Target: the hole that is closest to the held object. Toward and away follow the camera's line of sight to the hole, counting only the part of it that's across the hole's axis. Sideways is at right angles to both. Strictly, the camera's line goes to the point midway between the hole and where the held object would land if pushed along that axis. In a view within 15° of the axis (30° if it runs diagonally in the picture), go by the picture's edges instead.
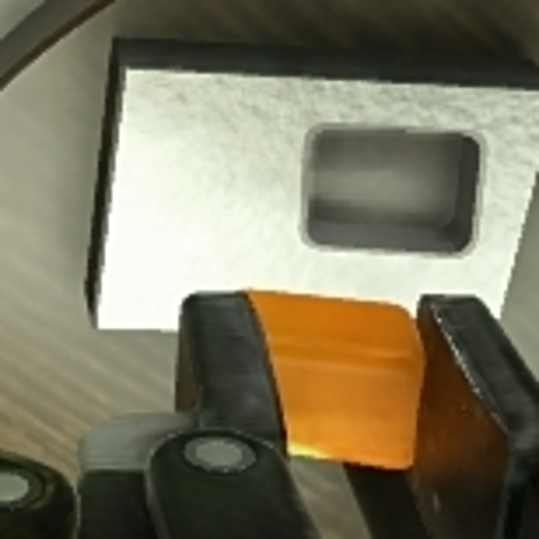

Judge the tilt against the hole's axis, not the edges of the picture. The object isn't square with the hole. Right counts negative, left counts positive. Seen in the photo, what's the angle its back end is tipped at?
9°

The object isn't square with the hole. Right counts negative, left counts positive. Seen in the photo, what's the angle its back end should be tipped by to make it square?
-9°

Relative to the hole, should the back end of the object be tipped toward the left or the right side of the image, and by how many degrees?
Toward the right side, 9 degrees

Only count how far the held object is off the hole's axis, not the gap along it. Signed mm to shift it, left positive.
-16.7 mm

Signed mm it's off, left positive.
16.7 mm

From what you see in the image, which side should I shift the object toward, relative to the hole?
The right
